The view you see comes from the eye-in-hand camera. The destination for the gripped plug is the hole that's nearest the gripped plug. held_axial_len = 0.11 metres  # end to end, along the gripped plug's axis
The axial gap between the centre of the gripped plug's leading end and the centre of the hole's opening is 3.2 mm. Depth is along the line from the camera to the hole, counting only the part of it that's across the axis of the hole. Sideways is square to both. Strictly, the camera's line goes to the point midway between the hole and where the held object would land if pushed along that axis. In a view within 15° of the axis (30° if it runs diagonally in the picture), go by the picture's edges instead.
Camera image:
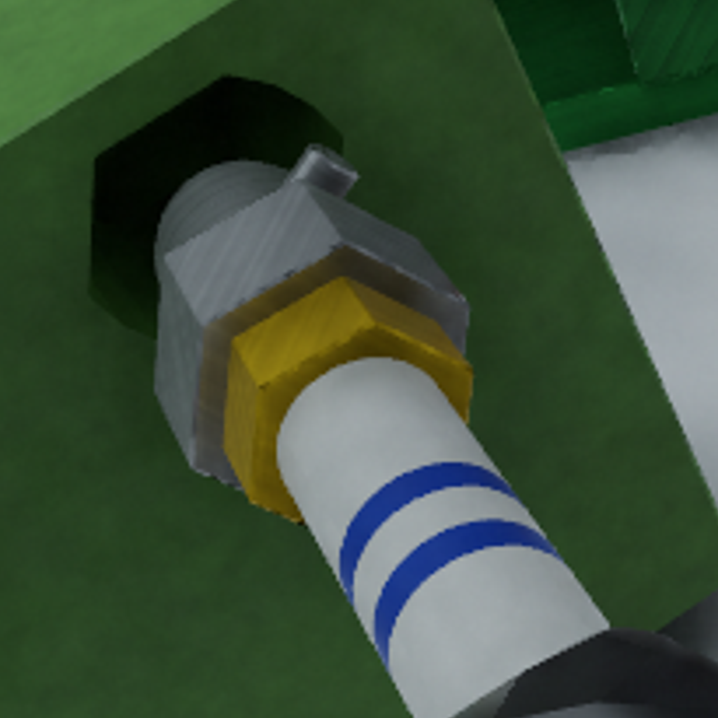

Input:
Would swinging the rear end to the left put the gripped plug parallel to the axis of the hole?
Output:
No
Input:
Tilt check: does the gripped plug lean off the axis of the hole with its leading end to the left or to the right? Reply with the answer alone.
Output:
Right
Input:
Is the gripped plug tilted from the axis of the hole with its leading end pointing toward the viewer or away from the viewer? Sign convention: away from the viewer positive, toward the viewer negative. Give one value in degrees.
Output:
4
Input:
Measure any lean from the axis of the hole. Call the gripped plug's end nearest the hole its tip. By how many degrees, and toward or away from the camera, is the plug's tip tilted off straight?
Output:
4 degrees, away from the camera.
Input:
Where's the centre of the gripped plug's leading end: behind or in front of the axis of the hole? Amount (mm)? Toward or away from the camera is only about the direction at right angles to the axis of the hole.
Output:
Behind, 0.3 mm
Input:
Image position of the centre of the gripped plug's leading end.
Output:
x=233, y=231
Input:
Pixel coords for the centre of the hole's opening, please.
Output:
x=217, y=215
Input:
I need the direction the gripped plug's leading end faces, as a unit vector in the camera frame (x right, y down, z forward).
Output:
[-0.27, -0.39, 0.88]
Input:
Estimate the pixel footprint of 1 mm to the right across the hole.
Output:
11.0
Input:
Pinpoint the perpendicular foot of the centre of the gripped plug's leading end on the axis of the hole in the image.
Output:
x=229, y=231
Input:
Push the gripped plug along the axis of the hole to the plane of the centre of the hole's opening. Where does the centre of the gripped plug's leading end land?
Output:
x=220, y=216
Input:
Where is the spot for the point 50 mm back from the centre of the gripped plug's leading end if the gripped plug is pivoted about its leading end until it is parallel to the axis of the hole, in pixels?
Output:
x=492, y=541
